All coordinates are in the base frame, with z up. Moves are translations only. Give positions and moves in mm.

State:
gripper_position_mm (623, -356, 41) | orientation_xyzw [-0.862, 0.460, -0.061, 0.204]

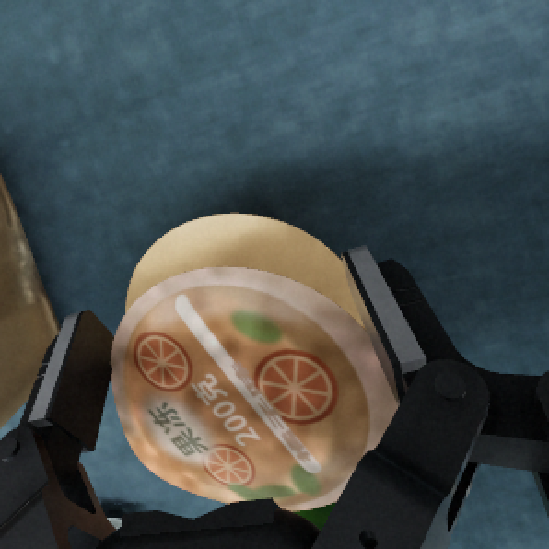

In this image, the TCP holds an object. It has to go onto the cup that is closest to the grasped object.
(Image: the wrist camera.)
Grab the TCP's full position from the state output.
(623, -356, 41)

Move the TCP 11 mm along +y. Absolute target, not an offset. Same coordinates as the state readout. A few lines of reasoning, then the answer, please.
Now at (623, -356, 41)
Move by (0, 11, 0)
x: 623 + 0 = 623
y: -356 + 11 = -345
z: 41 + 0 = 41
Answer: (623, -345, 41)
